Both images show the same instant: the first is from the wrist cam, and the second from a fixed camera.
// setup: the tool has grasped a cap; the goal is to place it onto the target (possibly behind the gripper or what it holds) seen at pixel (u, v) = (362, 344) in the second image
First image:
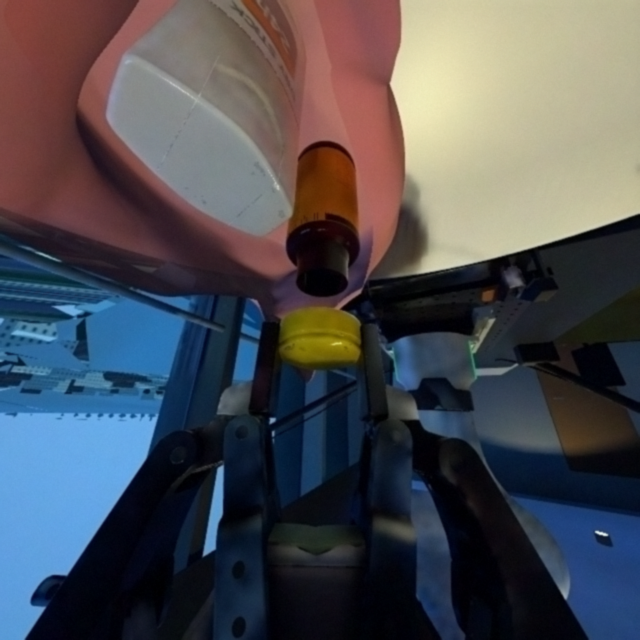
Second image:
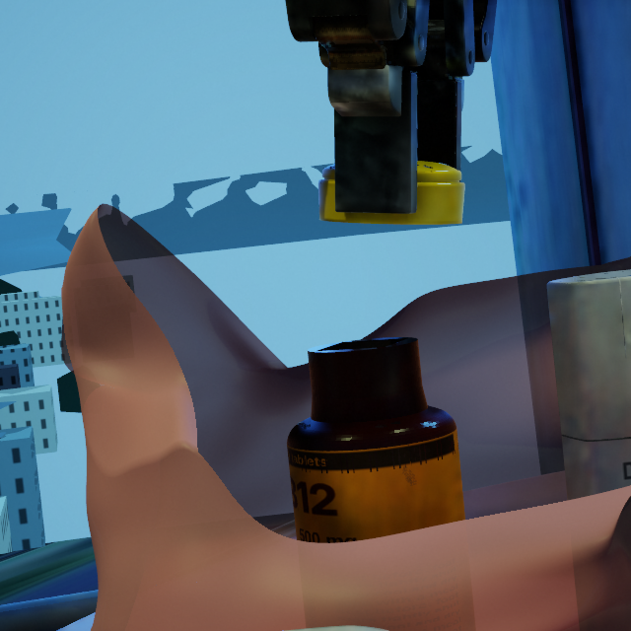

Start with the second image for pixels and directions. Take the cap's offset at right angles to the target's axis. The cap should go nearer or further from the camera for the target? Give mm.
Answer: Further, 3.5 mm.
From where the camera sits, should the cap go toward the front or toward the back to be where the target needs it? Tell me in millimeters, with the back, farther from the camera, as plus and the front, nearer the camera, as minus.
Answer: +3.5 mm
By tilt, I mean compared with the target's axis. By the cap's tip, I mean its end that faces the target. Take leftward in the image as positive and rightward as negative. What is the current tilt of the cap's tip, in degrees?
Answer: 7°
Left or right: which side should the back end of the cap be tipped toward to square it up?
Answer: Left
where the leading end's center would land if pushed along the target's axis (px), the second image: (402, 341)
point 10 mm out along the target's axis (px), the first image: (321, 298)
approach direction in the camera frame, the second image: [0.10, 0.99, 0.07]
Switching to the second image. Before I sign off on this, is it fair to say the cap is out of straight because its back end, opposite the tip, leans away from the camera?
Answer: No
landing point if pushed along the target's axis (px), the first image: (322, 272)
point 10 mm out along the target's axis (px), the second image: (359, 309)
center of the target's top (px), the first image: (322, 284)
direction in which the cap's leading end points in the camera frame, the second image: [-0.02, 0.99, 0.11]
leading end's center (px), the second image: (390, 221)
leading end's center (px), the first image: (320, 329)
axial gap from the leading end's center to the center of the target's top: 34.2 mm
